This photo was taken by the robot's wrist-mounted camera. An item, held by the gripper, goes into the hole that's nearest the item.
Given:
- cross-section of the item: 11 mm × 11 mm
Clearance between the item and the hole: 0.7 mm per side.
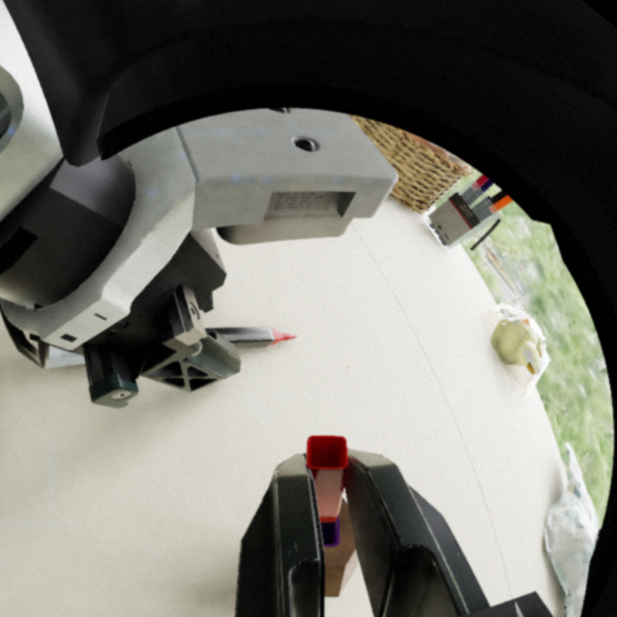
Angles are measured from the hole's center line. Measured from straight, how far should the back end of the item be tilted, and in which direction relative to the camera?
6°, away from the camera
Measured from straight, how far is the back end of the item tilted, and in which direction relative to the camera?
6°, toward the camera
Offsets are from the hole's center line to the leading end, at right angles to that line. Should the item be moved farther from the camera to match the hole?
Yes
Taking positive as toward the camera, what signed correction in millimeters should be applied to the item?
-1.8 mm
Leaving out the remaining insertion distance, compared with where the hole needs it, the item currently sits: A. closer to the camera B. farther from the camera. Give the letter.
A
